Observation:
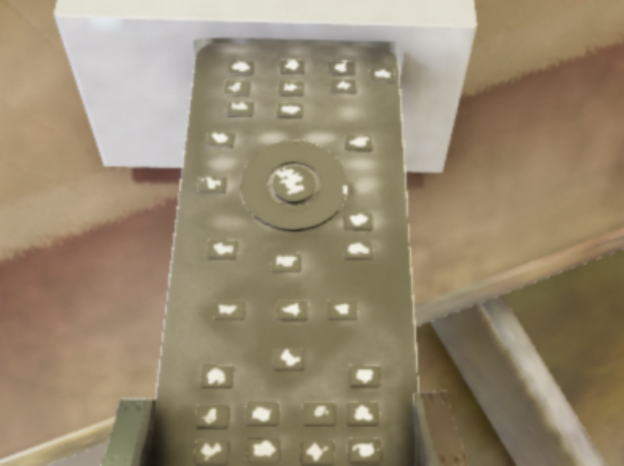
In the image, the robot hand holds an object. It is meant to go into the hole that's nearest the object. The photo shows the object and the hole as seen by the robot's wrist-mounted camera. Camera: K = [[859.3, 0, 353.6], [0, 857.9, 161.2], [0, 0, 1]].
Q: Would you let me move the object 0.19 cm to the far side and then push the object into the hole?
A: Yes. It's already straight, so go ahead.
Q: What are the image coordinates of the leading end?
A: (297, 69)
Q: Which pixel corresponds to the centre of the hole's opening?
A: (299, 72)
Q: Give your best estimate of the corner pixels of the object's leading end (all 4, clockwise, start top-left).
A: (203, 40), (390, 45), (384, 96), (210, 92)
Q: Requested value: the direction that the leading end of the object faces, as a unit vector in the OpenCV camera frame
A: [-0.02, -0.82, 0.57]
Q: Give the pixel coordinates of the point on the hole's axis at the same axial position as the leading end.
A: (299, 74)
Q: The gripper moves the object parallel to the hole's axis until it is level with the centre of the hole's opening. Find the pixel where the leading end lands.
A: (297, 67)
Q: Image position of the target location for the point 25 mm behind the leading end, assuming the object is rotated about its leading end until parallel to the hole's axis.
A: (295, 138)
